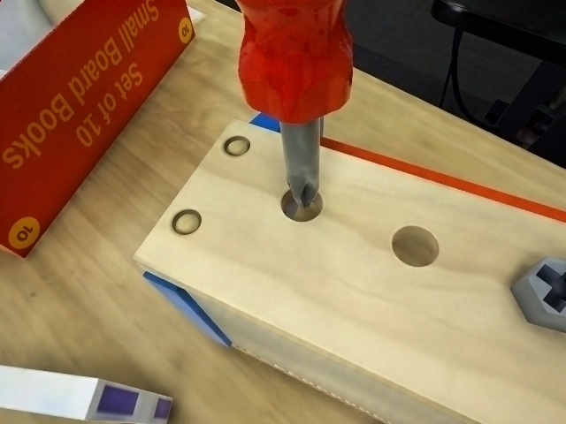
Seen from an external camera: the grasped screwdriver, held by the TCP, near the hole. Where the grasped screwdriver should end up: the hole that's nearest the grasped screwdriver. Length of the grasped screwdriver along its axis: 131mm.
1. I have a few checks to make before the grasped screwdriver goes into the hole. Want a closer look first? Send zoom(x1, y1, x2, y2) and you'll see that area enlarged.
zoom(250, 140, 370, 260)
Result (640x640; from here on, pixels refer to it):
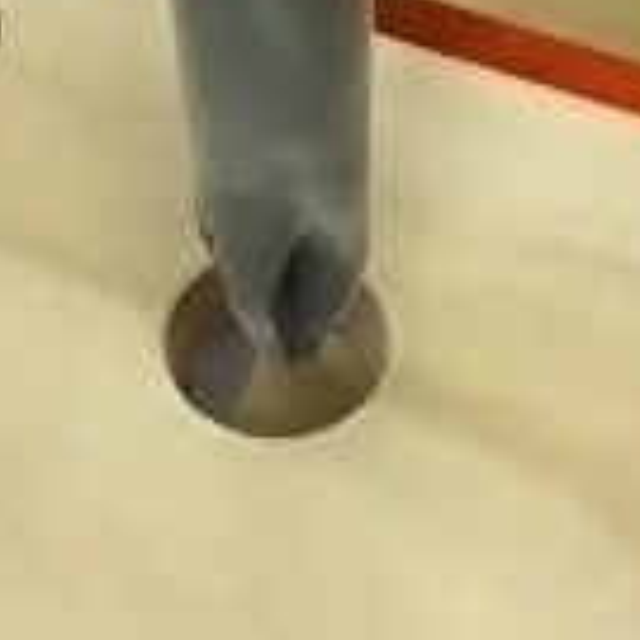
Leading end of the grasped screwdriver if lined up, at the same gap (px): (276, 323)
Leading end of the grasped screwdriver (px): (290, 341)
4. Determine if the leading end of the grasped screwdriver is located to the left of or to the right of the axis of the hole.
Right
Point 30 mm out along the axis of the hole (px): (264, 46)
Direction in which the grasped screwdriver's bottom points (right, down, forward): [0.08, 0.50, 0.86]
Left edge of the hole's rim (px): (165, 344)
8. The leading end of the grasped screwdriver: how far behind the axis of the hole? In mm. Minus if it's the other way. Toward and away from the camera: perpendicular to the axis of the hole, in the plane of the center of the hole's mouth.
-1.4
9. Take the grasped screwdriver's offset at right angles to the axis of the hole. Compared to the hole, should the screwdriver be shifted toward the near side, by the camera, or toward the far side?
Toward the far side, 1.4 mm.
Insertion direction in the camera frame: [0.07, 0.51, 0.86]
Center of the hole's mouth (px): (277, 339)
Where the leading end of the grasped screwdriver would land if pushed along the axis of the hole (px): (290, 357)
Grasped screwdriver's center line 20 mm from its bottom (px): (280, 159)
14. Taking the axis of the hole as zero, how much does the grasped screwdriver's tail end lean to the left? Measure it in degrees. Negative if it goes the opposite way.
1
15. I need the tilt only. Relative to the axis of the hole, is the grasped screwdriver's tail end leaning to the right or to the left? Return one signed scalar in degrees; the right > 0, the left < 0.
-1
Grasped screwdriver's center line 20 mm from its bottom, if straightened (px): (284, 156)
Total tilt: 1°
